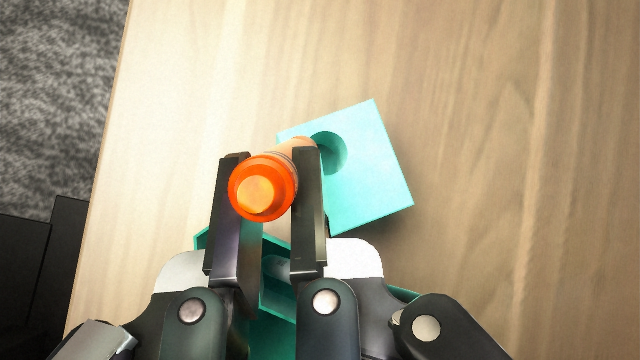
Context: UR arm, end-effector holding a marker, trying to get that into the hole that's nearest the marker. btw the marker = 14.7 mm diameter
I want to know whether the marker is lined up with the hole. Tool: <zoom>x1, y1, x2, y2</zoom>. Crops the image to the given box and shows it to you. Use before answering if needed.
<zoom>190, 30, 360, 200</zoom>
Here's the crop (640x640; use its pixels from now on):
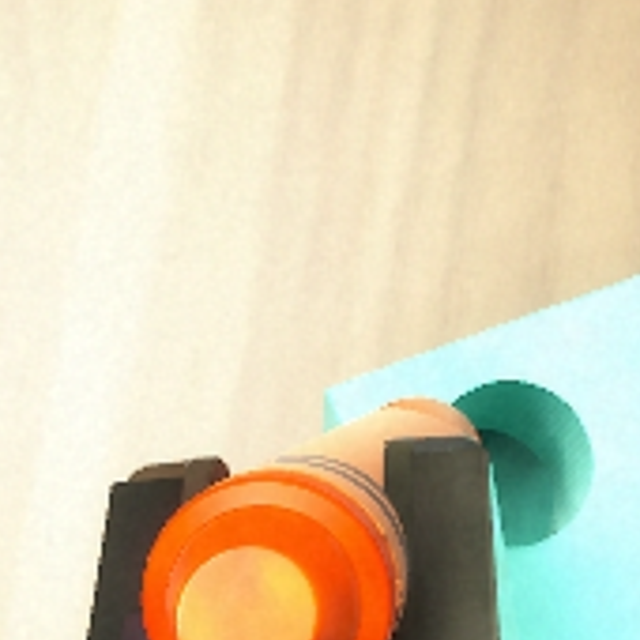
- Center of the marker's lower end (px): (419, 461)
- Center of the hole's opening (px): (510, 463)
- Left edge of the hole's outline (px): (425, 462)
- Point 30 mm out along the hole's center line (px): (541, 423)
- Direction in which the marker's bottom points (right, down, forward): [0.05, -0.12, 0.99]

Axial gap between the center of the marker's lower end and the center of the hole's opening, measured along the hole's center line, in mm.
Unclear when looking along the axis: probably 0 to 24 mm. A look from the side would help.
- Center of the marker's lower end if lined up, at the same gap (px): (514, 458)
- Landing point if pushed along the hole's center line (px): (417, 466)
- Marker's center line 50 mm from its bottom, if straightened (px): (452, 383)

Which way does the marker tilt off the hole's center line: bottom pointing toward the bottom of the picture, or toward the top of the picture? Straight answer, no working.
Up

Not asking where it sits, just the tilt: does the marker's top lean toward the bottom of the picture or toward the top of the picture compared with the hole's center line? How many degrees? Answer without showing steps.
Down, 12°

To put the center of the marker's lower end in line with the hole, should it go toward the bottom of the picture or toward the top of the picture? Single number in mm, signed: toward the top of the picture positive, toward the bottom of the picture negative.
0.5

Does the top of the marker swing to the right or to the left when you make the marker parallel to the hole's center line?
Right

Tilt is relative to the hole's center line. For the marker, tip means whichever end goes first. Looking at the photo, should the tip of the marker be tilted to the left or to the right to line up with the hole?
To the left.

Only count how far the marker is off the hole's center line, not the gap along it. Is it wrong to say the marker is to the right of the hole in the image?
Yes

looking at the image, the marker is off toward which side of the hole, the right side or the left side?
the left side
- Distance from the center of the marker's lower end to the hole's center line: 10.6 mm
